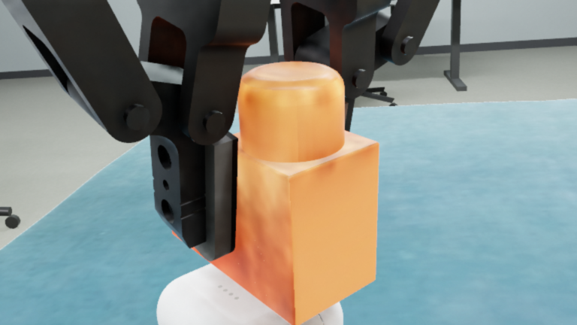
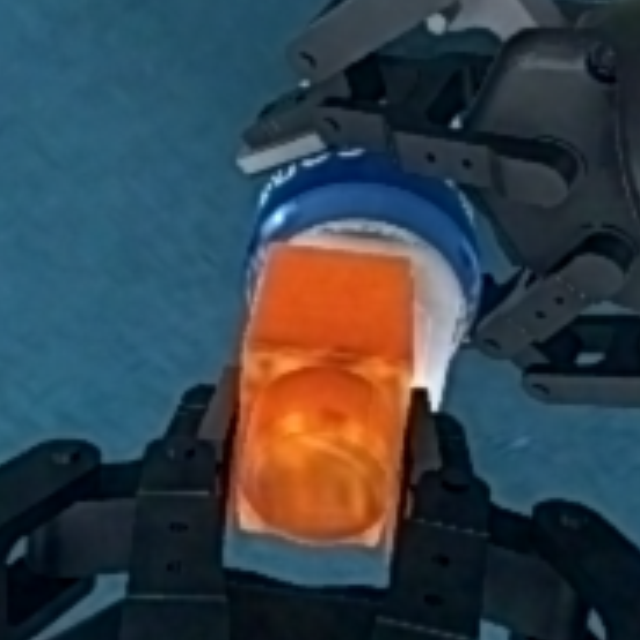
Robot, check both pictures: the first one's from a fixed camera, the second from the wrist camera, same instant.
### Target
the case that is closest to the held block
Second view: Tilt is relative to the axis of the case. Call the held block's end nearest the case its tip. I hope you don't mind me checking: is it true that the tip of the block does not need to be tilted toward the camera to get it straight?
No
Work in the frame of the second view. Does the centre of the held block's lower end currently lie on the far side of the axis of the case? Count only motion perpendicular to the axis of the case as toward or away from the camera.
No
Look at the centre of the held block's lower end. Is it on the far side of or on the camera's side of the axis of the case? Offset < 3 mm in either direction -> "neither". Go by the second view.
Camera's side
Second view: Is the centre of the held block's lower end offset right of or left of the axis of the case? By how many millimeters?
Left, 5.6 mm
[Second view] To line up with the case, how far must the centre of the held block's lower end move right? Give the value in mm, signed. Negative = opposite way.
5.6
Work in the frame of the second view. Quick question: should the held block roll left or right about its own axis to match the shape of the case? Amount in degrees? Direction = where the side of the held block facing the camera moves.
0°
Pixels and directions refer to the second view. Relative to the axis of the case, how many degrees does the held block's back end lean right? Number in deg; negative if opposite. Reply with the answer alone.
1
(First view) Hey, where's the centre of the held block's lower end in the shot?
[266, 255]
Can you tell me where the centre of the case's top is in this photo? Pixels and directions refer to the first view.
[244, 284]
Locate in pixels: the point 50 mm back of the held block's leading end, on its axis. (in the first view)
[255, 93]
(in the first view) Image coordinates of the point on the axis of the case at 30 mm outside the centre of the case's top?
[234, 193]
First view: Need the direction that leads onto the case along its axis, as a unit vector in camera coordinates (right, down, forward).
[0.08, 0.94, 0.33]
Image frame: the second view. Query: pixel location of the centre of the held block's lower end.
[327, 370]
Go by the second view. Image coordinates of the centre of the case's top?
[352, 365]
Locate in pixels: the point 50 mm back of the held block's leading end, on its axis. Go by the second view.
[309, 527]
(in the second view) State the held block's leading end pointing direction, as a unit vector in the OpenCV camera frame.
[0.09, -0.44, 0.89]
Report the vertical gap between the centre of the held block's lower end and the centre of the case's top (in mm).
9.4 mm
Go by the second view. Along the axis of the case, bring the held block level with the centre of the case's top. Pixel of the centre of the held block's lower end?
[330, 345]
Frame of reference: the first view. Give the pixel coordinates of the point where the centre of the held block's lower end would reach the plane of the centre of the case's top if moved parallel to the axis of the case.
[268, 283]
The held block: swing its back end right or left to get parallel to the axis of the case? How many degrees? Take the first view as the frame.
Left, 2°
